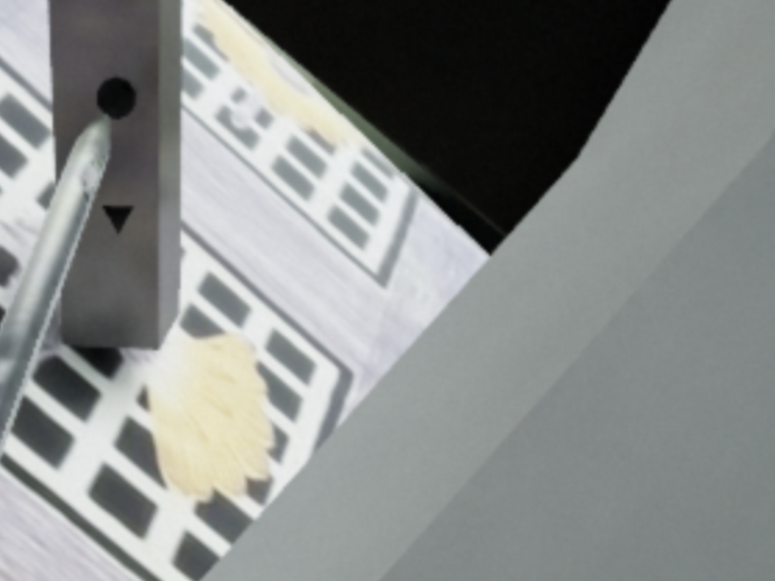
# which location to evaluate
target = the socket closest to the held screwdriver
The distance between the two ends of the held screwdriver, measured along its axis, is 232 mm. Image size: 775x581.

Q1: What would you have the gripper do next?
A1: Swing the held screwdriver's rear end 6° to the left and 3° toward the top of the picture, pivoting on its leading end. Move the held screwdriver 1 mm to the right and 3 mm toward the top of the picture. Then push it straight in.
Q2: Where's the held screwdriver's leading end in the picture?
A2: [103, 119]
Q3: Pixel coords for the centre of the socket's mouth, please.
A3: [116, 98]
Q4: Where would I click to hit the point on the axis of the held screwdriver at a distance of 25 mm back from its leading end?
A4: [80, 172]
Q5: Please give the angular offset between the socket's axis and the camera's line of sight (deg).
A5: 21°
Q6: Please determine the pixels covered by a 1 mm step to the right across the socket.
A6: 5.4
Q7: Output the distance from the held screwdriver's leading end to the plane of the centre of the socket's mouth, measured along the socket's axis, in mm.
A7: 4 mm
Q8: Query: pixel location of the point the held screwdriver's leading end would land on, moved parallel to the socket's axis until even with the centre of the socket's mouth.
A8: [109, 112]
